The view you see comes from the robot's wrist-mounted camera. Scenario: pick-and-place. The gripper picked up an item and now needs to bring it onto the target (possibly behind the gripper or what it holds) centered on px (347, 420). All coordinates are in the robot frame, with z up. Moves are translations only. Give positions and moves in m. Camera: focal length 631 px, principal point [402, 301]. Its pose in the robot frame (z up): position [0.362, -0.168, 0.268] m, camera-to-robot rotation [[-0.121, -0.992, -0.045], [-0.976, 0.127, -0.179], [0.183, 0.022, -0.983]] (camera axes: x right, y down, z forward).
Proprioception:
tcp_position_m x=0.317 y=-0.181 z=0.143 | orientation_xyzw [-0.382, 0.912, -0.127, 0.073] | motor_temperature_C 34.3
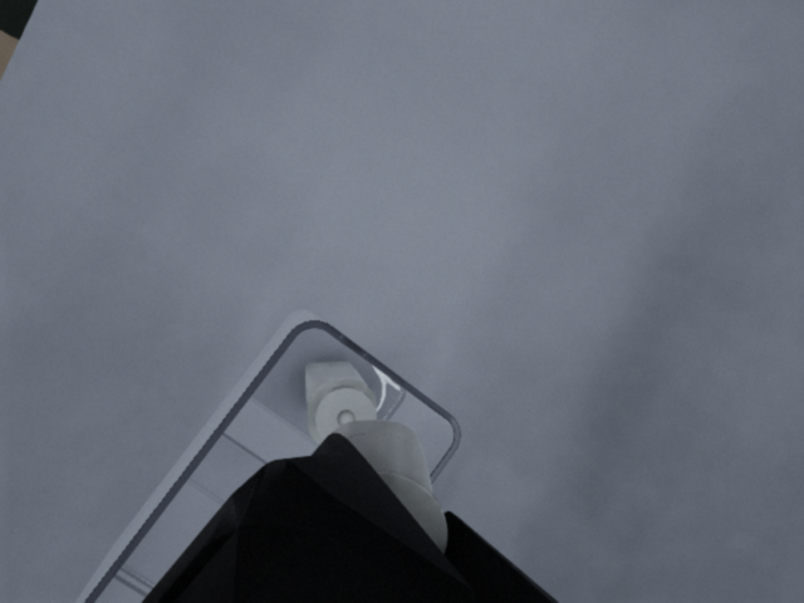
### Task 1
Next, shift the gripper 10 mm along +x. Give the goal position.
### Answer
x=0.327 y=-0.181 z=0.143
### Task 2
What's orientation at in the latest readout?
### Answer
[-0.382, 0.912, -0.127, 0.073]
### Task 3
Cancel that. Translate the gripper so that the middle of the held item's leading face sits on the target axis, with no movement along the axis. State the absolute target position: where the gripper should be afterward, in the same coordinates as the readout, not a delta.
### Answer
x=0.315 y=-0.181 z=0.143
